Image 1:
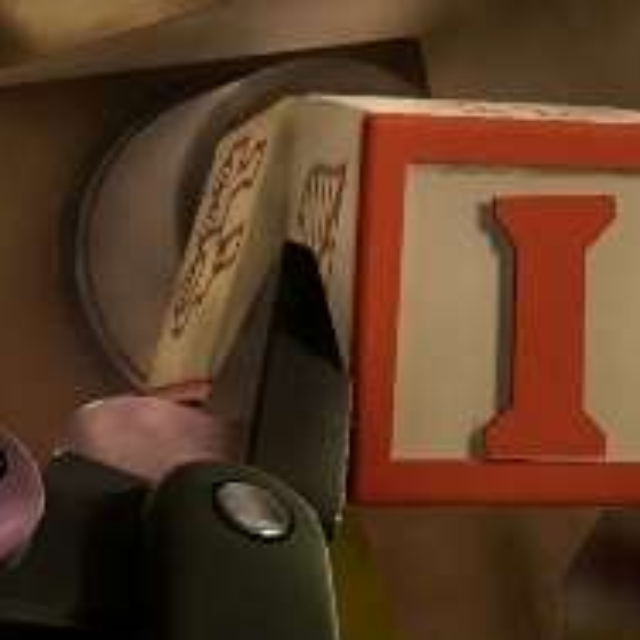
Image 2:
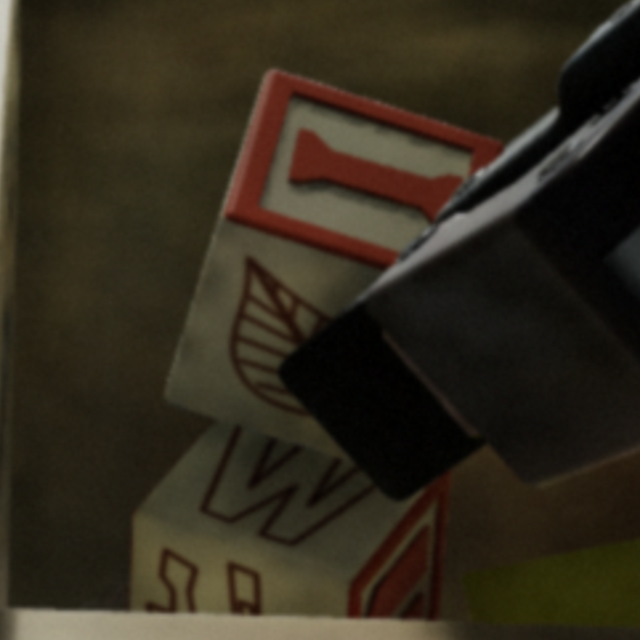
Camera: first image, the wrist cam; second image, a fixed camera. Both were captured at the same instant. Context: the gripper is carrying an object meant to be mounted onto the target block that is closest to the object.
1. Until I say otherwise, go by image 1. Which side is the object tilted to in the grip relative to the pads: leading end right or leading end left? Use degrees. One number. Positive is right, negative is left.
-4

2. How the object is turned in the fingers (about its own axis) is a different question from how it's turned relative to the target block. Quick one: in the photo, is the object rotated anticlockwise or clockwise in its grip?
It's rotated anticlockwise in its grip.

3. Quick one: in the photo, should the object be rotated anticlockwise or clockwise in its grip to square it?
It should be rotated clockwise in its grip.

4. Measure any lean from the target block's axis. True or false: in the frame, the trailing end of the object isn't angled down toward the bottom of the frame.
False

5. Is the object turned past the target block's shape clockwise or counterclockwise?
counterclockwise

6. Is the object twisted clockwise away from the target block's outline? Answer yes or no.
No

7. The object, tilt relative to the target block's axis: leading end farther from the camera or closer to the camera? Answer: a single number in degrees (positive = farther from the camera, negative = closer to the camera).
9

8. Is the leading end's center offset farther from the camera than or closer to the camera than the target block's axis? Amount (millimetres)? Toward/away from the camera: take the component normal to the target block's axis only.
Closer, 0.3 mm

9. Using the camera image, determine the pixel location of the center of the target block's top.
(389, 280)

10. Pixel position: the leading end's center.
(448, 266)

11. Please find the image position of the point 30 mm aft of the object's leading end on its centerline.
(545, 316)

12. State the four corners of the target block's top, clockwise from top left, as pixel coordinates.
(290, 87), (563, 184), (487, 473), (202, 384)

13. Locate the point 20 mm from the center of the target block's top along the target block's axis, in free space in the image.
(459, 261)

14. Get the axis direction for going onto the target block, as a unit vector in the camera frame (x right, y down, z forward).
[-0.28, 0.14, 0.95]

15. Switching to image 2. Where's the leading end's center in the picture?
(303, 363)

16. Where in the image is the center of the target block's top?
(294, 482)

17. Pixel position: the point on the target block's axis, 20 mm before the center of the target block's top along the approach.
(302, 348)

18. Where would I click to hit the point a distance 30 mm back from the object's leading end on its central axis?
(368, 178)

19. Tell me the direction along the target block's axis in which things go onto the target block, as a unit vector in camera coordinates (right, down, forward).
[-0.04, 0.83, 0.55]

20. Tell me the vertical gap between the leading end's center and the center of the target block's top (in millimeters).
17.9 mm

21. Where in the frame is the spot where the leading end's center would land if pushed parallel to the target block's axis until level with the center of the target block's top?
(295, 484)

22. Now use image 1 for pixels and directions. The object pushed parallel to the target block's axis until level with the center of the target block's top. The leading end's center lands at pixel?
(387, 283)
